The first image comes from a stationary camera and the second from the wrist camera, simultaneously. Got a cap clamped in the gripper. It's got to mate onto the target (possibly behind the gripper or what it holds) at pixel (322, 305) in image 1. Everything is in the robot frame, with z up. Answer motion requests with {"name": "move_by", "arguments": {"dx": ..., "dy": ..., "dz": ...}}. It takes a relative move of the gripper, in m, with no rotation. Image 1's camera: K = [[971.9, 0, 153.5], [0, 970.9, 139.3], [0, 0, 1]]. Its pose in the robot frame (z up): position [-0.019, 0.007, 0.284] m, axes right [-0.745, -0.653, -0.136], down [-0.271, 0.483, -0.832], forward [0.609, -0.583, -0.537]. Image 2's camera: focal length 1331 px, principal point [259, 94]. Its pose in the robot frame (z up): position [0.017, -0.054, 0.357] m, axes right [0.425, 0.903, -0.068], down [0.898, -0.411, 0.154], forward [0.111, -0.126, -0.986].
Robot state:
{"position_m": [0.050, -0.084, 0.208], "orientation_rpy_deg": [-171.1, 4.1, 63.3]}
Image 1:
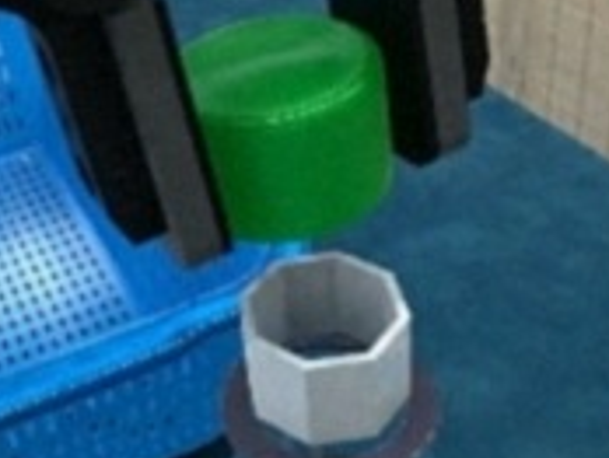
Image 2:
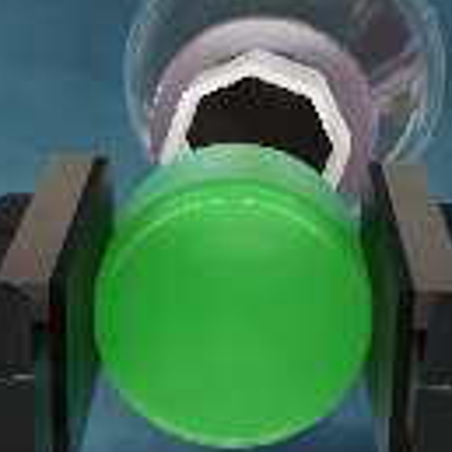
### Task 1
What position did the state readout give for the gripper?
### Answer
[0.050, -0.084, 0.208]
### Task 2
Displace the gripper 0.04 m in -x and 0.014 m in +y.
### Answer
{"name": "move_by", "arguments": {"dx": -0.040, "dy": 0.014, "dz": 0.000}}
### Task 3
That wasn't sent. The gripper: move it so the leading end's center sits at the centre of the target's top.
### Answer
{"name": "move_by", "arguments": {"dx": -0.009, "dy": 0.005, "dz": -0.017}}
